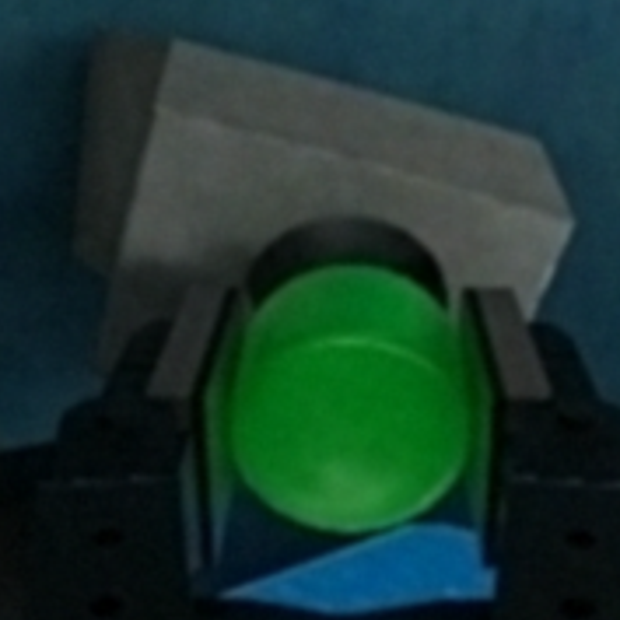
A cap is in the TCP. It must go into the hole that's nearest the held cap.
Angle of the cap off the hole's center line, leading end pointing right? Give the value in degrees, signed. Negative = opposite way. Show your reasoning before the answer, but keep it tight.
Leading end at x=351, y=366
10 mm back along its center line: x=350, y=402
If it were straight, that would be at x=355, y=410
The difference has a component of 4.1 px left
At about 7.58 px/mm, that's 4.1 / 7.58 = 0.5 mm
Its back end leans asin(0.5 / 10) = 3° that way, so its leading end points right
Answer: 3

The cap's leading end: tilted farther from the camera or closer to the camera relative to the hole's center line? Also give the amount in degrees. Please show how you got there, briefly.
If it were straight, the cap would be seen about 35° from end-on
It's seen about 29° from end-on
Its back end leans 35 - 29 = 6° closer to the camera, so its leading end points farther from the camera
Answer: 6° farther
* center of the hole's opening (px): x=344, y=307
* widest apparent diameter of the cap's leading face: 219 px
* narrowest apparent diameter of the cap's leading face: 192 px
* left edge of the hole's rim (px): x=239, y=315
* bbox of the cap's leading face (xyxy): [242, 266, 461, 458]
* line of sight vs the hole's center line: 32°
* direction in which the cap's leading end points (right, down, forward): [-0.01, -0.43, 0.90]
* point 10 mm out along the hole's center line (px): x=346, y=344
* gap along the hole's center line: 17.9 mm
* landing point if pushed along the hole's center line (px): x=346, y=298
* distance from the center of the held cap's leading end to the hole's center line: 1.7 mm
